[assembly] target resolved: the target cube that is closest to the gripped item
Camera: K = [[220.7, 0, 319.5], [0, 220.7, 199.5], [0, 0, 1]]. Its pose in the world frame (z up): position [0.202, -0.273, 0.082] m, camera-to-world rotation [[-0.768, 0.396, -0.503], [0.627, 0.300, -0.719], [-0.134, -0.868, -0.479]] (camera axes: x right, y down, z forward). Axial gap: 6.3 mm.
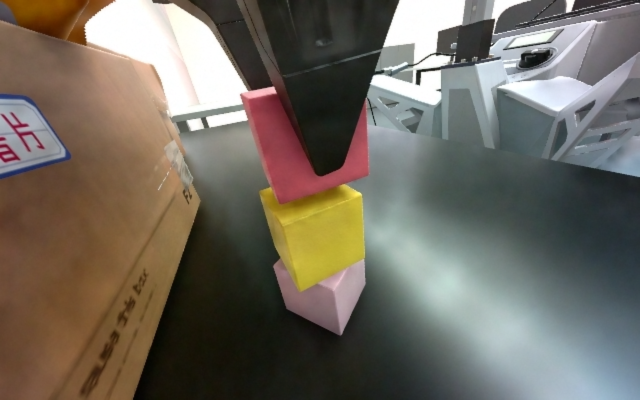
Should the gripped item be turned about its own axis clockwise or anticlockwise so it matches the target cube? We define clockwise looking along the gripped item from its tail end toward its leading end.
anticlockwise

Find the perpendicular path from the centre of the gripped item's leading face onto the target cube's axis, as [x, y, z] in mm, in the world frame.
[4.5, 0.3, 0.0]

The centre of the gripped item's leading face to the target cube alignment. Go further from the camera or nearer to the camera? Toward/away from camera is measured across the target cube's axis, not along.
nearer

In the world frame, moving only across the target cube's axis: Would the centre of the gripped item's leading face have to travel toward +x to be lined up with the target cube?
yes

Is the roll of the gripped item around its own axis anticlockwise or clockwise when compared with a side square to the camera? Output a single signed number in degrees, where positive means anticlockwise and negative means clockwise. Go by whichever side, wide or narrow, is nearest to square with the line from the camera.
15

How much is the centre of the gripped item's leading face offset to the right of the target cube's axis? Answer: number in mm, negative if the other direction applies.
3.6

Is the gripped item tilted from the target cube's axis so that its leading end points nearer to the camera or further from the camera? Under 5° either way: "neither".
neither

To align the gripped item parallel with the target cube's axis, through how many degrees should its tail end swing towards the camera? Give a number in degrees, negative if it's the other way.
-3

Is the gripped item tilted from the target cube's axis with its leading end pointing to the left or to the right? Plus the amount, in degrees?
1° right
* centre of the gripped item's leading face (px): [311, 174]
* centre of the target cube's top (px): [306, 191]
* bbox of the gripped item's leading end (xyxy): [264, 152, 370, 207]
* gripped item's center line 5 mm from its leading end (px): [309, 164]
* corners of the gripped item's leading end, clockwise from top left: [264, 172], [333, 152], [370, 177], [279, 207]
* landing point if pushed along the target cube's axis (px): [313, 187]
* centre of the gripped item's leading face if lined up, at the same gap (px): [303, 178]
